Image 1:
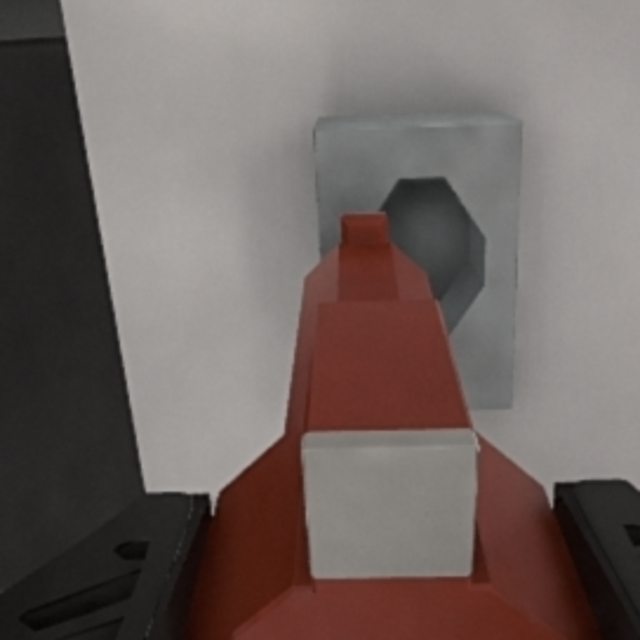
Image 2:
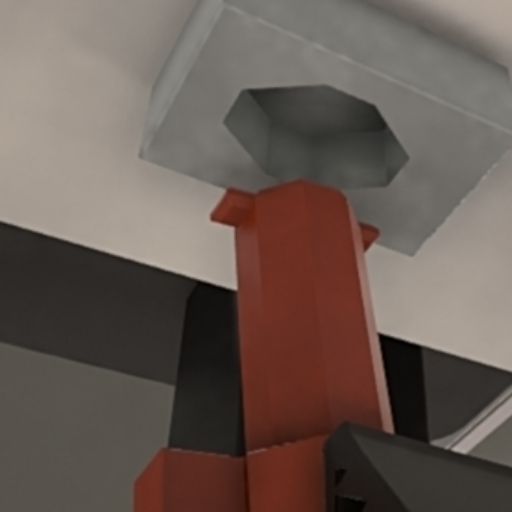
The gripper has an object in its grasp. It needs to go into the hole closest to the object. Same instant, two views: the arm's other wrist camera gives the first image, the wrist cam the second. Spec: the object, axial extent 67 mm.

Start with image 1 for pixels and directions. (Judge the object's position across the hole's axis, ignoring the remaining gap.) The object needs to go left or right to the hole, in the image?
Right
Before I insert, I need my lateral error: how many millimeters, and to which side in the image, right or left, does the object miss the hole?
10.6 mm, left
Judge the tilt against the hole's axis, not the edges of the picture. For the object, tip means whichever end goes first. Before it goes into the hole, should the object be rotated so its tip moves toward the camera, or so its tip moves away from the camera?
It should be rotated so its tip moves away from the camera.
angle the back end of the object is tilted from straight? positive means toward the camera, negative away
-7°
